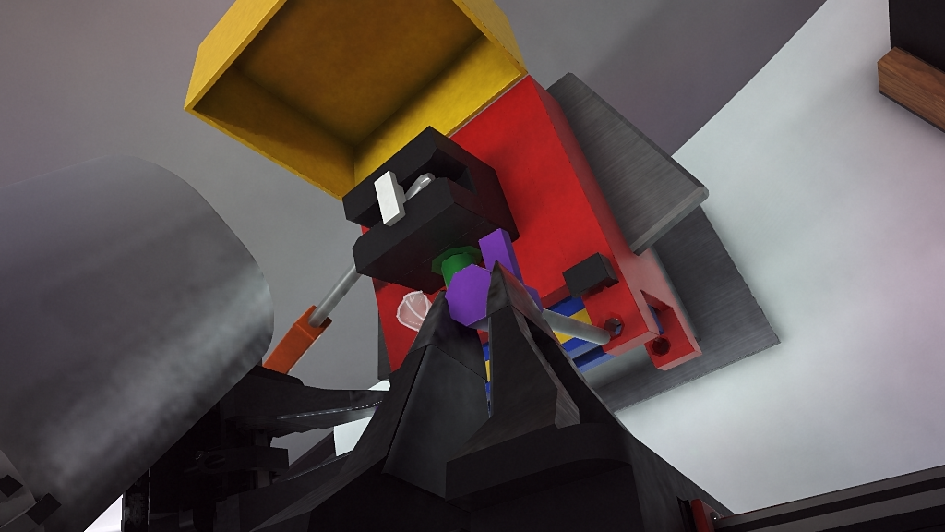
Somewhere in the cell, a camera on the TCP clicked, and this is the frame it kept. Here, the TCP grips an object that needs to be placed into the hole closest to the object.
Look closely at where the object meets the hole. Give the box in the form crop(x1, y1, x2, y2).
crop(560, 300, 660, 400)
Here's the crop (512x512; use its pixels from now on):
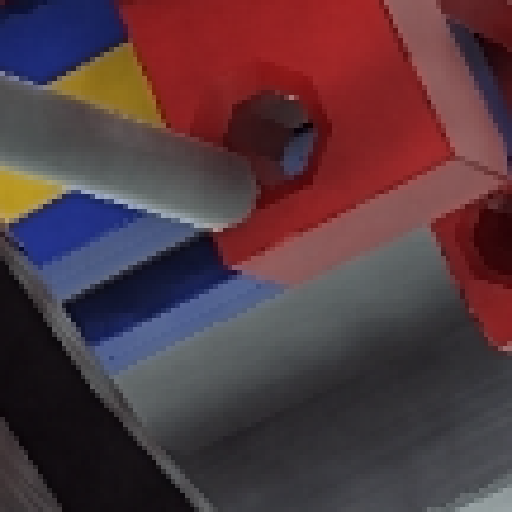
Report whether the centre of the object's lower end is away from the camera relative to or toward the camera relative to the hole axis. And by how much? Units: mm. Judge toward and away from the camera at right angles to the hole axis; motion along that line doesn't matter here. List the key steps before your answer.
Leading end at (244, 197), hole at (258, 133)
Gap along the axis ≈ 3.0 mm
Pushed straight in, it lands at (260, 202)
Its miss has a component of 25.1 px toward the camera
Scale that way ≈ 11.85 px/mm
Offset = 25.1 / 11.85 = 2.1 mm
=> 2.1 mm toward
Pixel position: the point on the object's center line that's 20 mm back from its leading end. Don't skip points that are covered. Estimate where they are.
(136, 163)
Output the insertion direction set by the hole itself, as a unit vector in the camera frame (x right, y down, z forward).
[0.60, 0.24, 0.76]
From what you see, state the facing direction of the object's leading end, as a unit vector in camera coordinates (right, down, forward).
[0.58, 0.23, 0.78]
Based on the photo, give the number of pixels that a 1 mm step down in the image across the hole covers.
12.6
